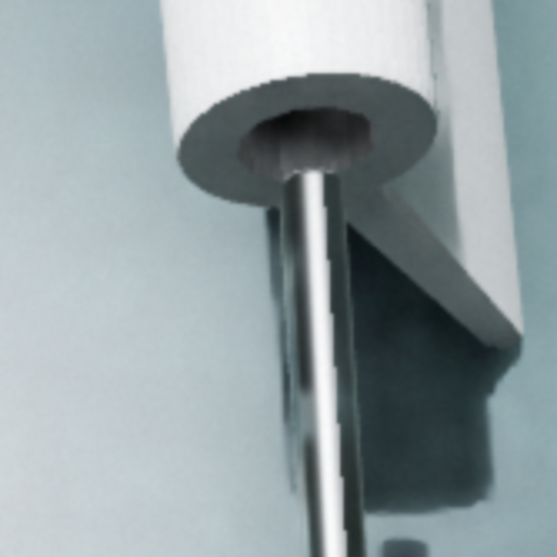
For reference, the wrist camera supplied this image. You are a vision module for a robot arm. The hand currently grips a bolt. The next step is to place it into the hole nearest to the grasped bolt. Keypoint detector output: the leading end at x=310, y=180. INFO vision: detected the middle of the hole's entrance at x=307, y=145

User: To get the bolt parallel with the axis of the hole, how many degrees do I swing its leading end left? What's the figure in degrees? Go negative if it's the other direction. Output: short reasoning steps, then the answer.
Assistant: Leading end at x=310, y=180
20 mm back along its center line: x=328, y=476
If it were straight, that would be at x=338, y=476
The difference has a component of 9.4 px left
At about 15.12 px/mm, that's 9.4 / 15.12 = 0.6 mm
Its tail end leans asin(0.6 / 20) = 2° that way, so its leading end points right
Answer: 2
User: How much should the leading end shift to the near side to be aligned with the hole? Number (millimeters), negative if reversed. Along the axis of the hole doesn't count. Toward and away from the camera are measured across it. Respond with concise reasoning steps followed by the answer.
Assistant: Leading end at x=310, y=180, hole at x=307, y=145
Gap along the axis ≈ 4.0 mm
Pushed straight in, it lands at x=304, y=121
Its miss has a component of 24.1 px to the near side
Scale that way ≈ 7.51 px/mm
Offset = 24.1 / 7.51 = 3.2 mm
Answer: -3.2
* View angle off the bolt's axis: 64°
